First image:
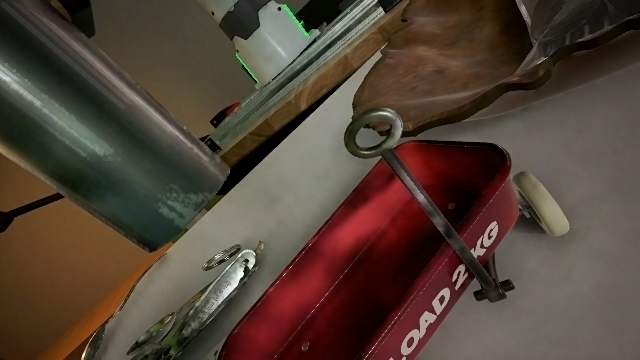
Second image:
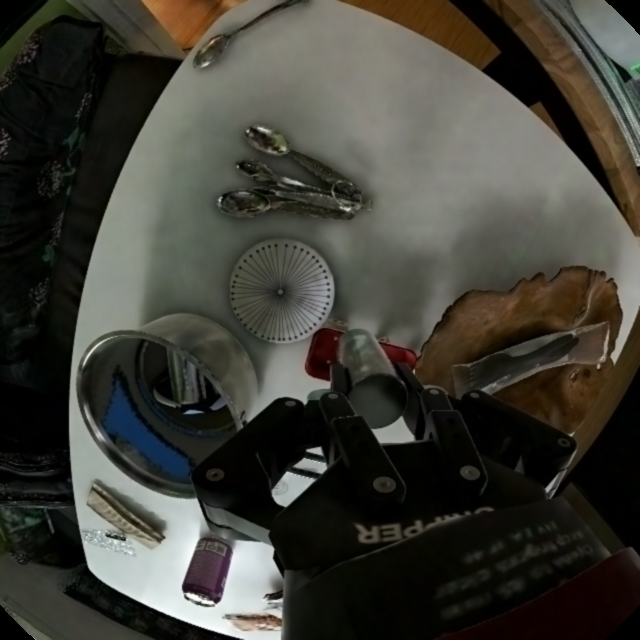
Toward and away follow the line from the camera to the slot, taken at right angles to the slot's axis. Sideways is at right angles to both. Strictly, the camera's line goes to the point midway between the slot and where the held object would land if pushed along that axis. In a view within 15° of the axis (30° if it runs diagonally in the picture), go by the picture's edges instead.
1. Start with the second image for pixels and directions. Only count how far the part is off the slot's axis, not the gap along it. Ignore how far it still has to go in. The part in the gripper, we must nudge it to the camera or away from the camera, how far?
Away from the camera, 30 mm.

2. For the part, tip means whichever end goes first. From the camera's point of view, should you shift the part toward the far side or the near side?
The far side
